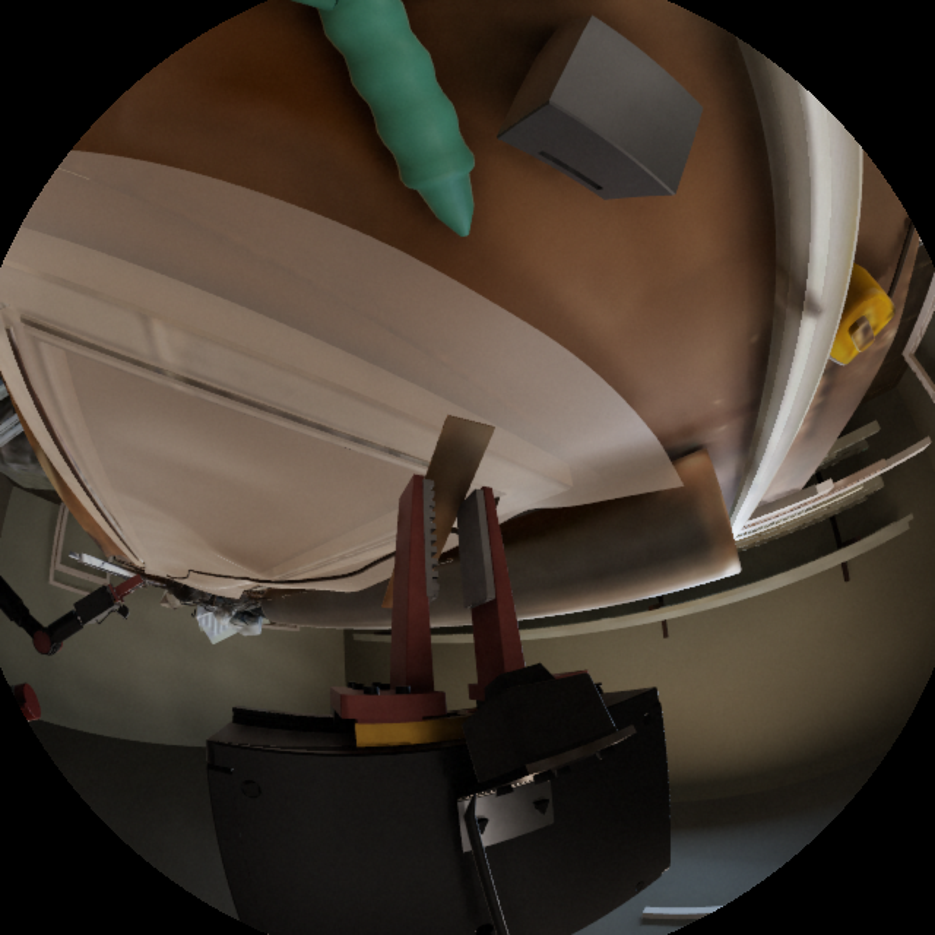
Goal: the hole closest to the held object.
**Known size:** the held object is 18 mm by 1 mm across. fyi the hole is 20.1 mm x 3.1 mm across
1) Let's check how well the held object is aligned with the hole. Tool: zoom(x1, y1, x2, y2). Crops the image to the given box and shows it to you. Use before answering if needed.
zoom(260, 100, 740, 580)
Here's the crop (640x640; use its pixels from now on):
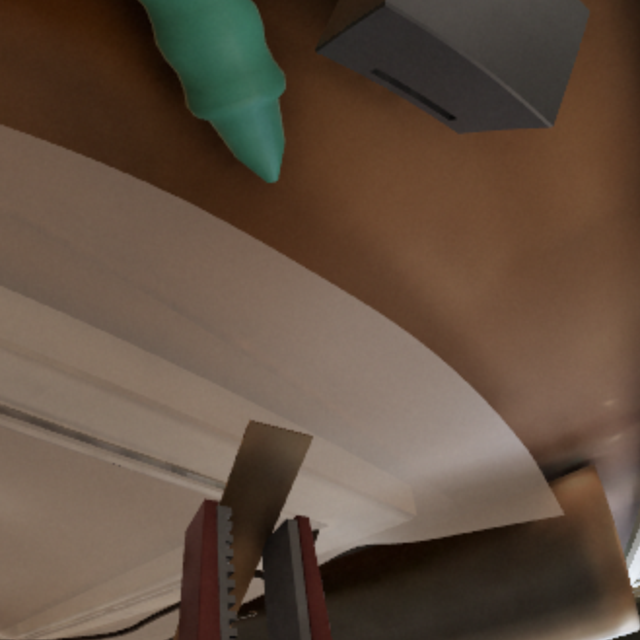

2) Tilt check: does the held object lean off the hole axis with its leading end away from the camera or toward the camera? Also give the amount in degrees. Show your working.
If it were straight, the held object would be seen about 109° from end-on
It's seen about 108° from end-on
Its tail end leans 109 - 108 = 1° toward the camera, so its leading end points away from the camera
Answer: Away, 1 degree

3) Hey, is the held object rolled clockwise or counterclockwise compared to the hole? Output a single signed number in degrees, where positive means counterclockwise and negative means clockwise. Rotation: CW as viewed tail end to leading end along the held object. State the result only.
+3

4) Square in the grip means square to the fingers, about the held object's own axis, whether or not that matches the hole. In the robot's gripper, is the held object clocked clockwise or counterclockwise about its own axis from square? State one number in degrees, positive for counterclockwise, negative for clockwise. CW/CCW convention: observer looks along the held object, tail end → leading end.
+1

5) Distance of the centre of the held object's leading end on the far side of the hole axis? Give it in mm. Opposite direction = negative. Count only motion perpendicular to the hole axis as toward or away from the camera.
+19.7
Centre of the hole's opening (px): (415, 94)
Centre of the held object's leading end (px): (282, 428)
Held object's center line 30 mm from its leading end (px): (245, 522)
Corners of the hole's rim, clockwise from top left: (369, 71), (376, 68), (457, 119), (449, 120)
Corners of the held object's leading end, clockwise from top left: (249, 419), (312, 435), (313, 437), (250, 421)
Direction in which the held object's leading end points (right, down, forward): [0.35, -0.83, -0.43]
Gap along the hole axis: 83.6 mm
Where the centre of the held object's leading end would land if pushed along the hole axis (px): (404, 124)
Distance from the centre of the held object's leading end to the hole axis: 19.7 mm
